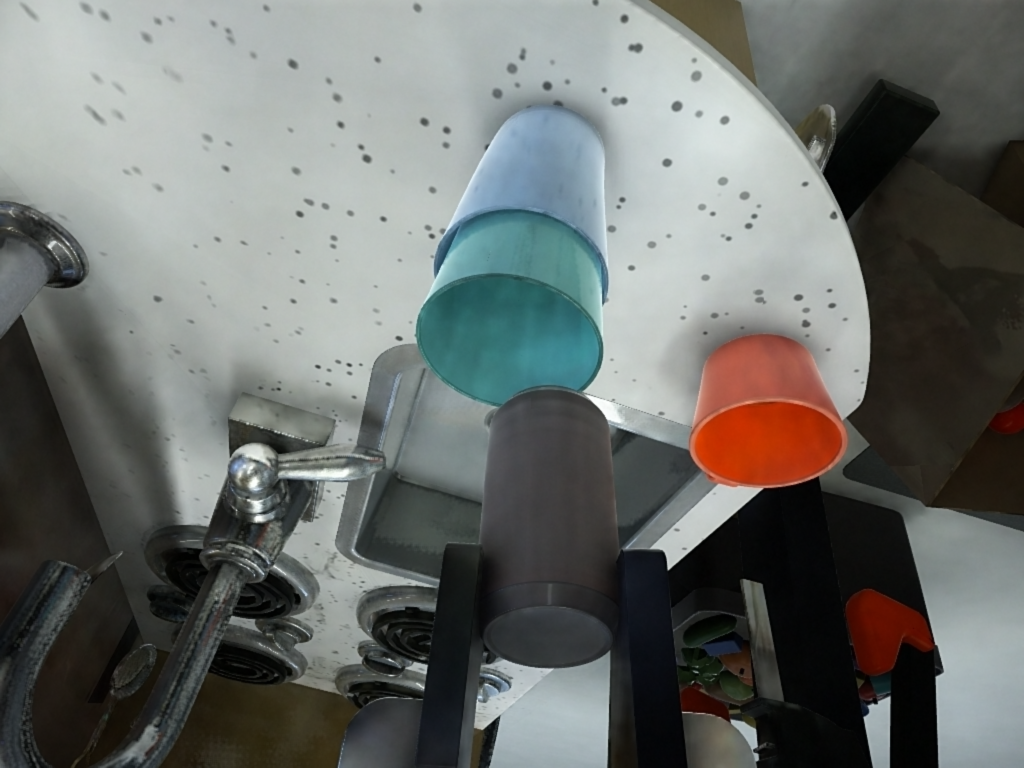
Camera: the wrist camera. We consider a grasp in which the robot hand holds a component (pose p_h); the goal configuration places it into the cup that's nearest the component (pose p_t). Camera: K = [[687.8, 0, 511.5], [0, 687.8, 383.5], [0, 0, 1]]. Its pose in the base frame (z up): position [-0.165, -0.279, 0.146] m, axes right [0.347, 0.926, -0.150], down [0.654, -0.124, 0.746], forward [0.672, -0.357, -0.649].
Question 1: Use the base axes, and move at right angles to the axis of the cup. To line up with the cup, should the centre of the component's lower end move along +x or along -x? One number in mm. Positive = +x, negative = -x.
-6.8

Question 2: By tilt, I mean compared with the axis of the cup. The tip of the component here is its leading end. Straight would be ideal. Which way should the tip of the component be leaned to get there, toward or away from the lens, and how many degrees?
Toward the lens, 6°

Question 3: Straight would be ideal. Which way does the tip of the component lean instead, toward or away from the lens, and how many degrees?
Away from the lens, 6°

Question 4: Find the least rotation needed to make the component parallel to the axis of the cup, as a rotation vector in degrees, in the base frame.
[8, 3, 0]

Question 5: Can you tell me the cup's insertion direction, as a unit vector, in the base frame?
[0.00, 0.00, -1.00]

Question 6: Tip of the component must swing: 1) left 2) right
2

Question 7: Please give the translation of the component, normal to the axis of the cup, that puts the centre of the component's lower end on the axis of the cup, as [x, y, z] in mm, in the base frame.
[-6.8, -11.2, 0.0]

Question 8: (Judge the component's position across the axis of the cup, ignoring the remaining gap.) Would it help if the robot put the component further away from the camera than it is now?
No
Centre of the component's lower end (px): x=549, y=421
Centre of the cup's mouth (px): x=508, y=347
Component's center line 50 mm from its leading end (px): x=548, y=619
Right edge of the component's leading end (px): x=601, y=427
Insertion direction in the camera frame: [0.15, -0.75, 0.65]
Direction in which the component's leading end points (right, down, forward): [0.04, -0.69, 0.73]
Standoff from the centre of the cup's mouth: 20.0 mm
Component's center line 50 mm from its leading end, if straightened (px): x=518, y=628
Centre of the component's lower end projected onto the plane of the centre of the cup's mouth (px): x=558, y=359
